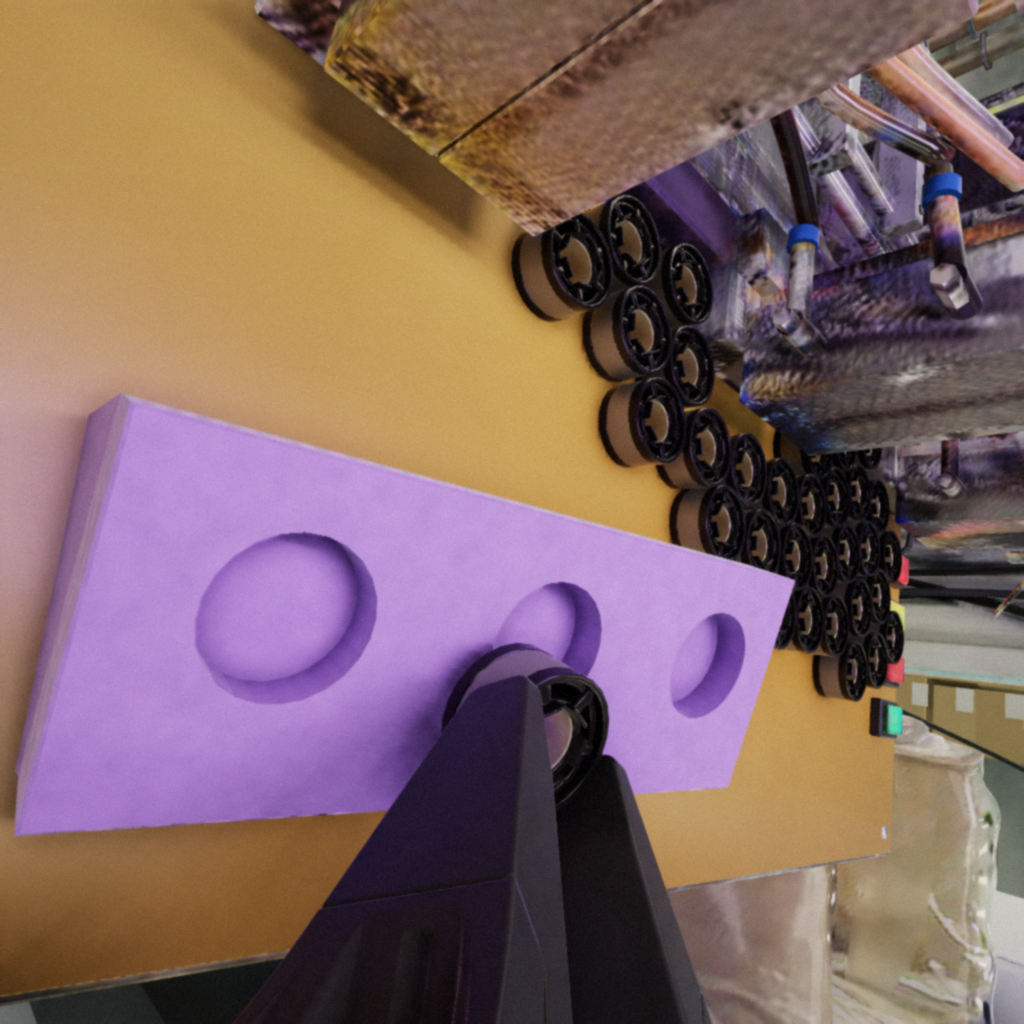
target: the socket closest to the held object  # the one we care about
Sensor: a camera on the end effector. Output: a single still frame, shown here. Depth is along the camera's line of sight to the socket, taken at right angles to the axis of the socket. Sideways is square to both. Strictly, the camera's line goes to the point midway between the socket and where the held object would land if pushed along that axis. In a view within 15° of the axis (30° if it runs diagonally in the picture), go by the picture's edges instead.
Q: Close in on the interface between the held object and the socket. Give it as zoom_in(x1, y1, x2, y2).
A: zoom_in(260, 470, 730, 940)
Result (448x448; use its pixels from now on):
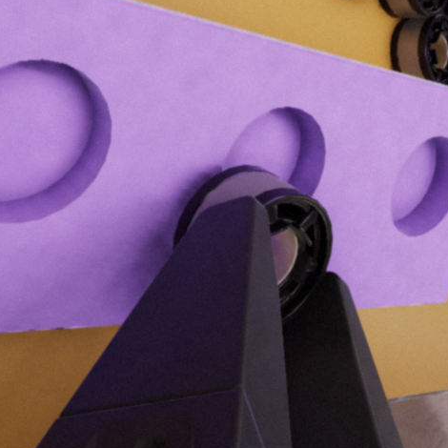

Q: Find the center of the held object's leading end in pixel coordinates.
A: (232, 229)

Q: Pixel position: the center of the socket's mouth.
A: (275, 170)

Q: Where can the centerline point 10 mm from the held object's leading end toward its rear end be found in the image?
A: (264, 254)

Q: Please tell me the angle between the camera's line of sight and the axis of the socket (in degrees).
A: 44 degrees

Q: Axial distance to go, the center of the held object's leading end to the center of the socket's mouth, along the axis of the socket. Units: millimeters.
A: 5.4 mm

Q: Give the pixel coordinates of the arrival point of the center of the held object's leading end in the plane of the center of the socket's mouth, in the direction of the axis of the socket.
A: (217, 217)

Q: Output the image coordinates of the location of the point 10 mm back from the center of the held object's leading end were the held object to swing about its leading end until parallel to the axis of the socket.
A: (263, 255)

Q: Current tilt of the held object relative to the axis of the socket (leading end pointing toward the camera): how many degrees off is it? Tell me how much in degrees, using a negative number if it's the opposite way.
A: 1

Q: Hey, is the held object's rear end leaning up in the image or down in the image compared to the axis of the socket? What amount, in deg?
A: up, 1 degree

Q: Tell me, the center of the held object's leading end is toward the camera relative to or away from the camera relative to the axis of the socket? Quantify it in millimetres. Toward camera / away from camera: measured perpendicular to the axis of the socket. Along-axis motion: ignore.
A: toward, 5.9 mm

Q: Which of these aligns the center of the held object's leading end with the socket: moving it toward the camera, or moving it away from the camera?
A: away
